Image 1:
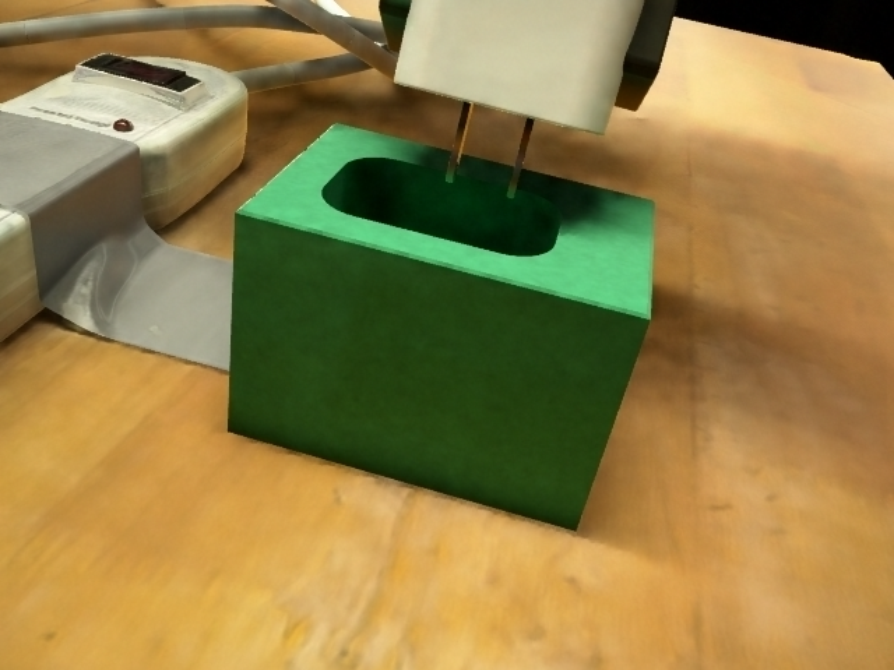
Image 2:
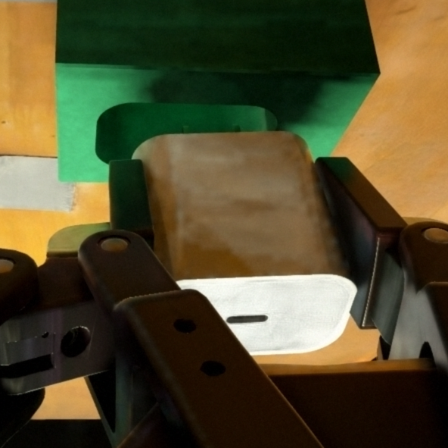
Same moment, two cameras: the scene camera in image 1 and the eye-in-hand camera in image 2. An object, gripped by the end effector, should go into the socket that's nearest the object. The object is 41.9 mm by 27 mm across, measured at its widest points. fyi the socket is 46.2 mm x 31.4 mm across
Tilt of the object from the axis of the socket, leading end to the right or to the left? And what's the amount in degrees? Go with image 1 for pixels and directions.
left, 3°

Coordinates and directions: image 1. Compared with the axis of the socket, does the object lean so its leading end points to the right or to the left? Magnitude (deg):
left, 3°

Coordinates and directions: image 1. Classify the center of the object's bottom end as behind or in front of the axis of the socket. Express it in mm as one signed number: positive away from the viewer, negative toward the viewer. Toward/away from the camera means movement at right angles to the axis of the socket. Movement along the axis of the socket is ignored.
6

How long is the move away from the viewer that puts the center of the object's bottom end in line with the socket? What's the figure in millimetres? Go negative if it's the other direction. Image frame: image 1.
-6

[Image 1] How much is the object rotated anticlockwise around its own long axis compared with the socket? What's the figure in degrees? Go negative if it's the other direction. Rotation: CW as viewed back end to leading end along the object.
3

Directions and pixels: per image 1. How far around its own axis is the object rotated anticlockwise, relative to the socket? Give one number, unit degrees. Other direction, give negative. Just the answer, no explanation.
3

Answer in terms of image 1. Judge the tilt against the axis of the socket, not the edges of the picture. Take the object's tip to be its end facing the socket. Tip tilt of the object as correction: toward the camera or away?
As correction, the tip should be tilted 16° away from the camera.

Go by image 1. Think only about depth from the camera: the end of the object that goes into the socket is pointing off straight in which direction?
Toward the camera

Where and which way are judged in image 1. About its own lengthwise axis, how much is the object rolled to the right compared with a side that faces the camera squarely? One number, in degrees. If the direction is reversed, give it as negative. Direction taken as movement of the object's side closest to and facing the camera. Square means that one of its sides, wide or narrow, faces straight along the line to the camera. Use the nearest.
-3
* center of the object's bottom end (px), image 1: [479, 189]
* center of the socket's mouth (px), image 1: [445, 202]
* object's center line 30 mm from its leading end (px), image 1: [518, 37]
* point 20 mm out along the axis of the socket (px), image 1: [462, 104]
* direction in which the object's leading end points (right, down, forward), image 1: [-0.24, 0.93, 0.28]
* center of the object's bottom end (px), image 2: [209, 131]
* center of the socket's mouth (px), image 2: [183, 139]
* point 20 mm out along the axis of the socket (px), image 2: [187, 206]
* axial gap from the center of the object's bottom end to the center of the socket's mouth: 2 mm
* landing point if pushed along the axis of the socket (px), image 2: [208, 125]
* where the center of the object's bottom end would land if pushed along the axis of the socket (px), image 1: [478, 197]

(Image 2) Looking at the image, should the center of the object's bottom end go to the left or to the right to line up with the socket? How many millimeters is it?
left, 7 mm

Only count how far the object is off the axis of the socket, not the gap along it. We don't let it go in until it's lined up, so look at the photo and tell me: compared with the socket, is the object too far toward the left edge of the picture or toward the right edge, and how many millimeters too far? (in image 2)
Toward the right edge, 7 mm
